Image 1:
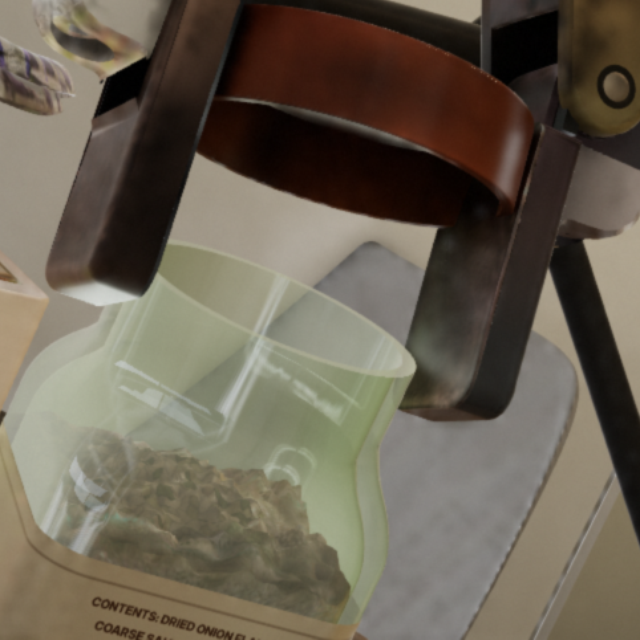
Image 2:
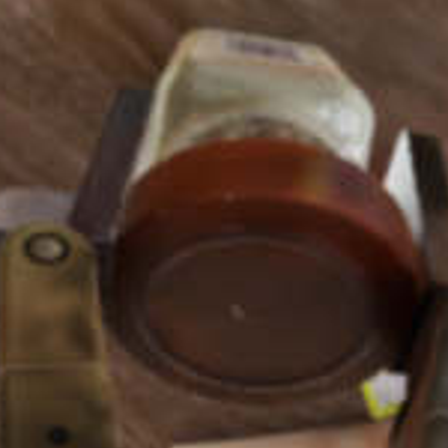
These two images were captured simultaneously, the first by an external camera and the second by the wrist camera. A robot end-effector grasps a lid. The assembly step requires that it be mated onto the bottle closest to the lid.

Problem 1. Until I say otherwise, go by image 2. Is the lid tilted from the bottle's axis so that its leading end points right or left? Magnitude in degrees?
7° right
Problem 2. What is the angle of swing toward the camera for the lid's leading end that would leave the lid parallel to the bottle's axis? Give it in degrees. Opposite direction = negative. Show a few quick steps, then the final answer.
If it were straight, the lid would be seen about 20° from end-on
It's seen about 44° from end-on
Its tail end leans 44 - 20 = 24° away from the camera, so its leading end points toward the camera
=> -24
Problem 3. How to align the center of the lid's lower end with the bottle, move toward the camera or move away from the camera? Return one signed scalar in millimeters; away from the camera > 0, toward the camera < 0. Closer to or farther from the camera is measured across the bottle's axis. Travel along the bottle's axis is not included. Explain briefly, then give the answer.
Image 2: leading end at (261, 257), bottle at (256, 216)
Image 1: leading end at (336, 166), bottle at (276, 305)
Let g be the gap along the axis, d the offset away from image 2's camera, and s the offset to the right in image 2
s ≈ 0.2 mm
In image 2 it looks 6.3 mm out along the axis: 0.3 g + 0.95 d = 6.3
In image 1 it looks 18.8 mm out along the axis: 0.98 g + 0.18 d - 0.13 s = 18.8
Solving: g = 19.1 mm, d = 0.6 mm
=> -0.6
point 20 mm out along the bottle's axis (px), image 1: (342, 162)
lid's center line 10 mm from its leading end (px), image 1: (358, 93)
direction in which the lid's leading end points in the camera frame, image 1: [-0.24, 0.94, -0.24]
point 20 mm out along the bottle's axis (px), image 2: (260, 256)
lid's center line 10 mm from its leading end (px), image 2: (257, 306)
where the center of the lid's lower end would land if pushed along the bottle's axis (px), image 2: (257, 219)
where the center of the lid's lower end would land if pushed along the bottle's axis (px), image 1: (273, 303)
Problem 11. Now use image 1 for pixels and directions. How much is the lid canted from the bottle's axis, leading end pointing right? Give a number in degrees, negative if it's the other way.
8
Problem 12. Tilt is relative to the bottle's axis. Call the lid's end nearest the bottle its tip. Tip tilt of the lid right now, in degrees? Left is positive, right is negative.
-8°
